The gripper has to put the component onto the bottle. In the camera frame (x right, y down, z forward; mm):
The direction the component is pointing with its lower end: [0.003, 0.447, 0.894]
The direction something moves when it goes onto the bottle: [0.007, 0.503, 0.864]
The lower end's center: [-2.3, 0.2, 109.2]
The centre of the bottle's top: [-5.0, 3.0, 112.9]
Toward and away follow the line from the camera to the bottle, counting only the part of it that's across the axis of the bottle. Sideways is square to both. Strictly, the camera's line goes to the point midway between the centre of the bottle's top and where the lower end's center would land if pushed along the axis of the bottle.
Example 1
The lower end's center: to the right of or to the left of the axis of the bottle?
Right

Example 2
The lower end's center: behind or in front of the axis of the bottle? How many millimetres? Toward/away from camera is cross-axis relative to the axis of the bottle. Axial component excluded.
0 mm

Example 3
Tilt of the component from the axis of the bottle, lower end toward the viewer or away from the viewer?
Away
